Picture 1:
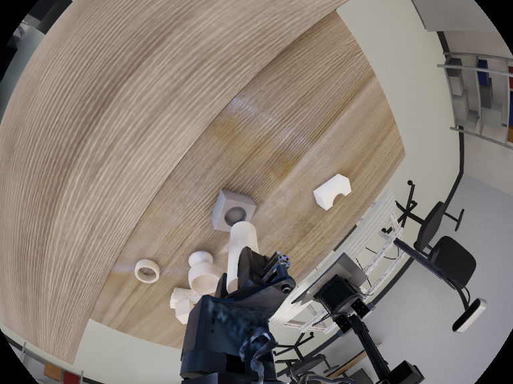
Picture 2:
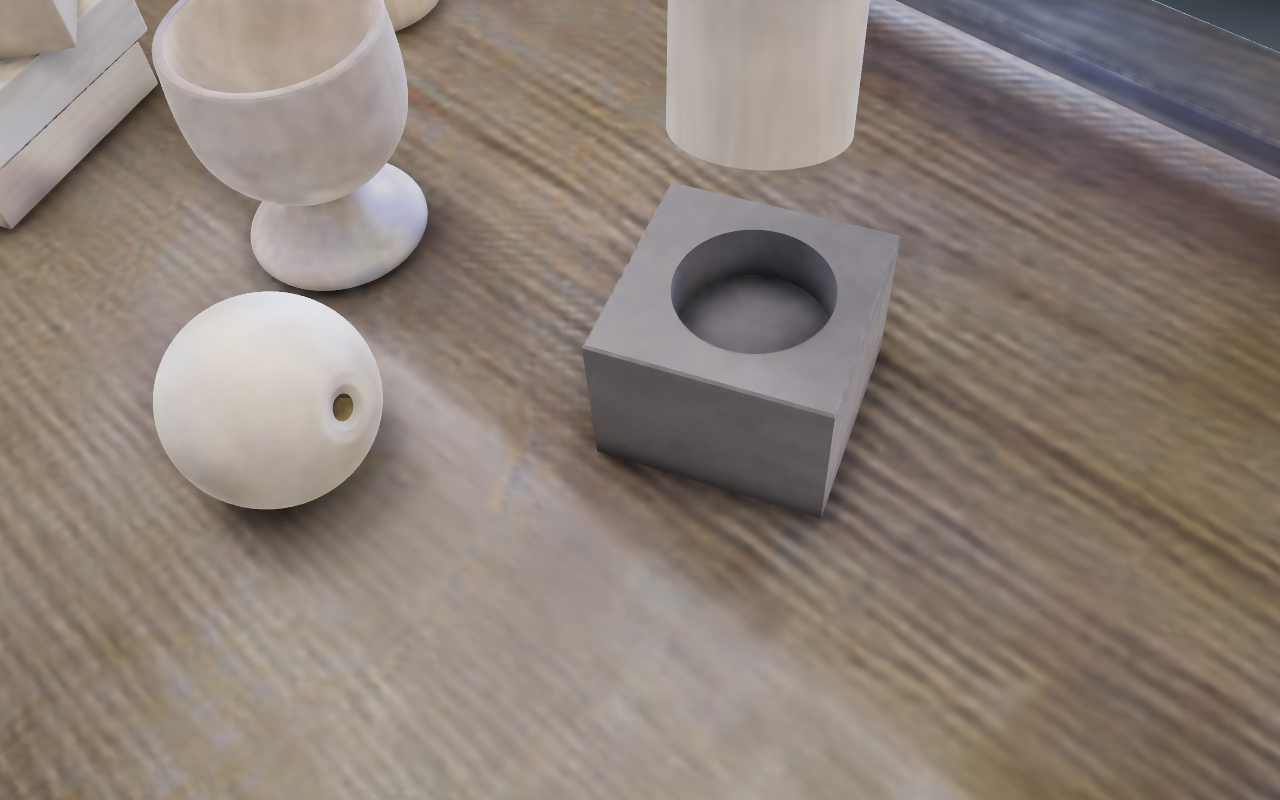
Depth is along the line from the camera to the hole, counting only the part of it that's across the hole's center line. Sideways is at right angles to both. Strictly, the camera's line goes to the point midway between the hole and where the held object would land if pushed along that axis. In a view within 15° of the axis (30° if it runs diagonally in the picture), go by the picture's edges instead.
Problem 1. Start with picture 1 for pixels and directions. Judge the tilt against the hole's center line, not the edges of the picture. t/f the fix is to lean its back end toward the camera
false
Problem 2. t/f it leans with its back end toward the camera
true
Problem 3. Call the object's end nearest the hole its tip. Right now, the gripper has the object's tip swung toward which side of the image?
Right
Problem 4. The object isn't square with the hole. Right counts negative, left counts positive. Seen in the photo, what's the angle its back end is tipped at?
13°
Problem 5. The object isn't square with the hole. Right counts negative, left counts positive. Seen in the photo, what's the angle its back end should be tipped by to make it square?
-13°
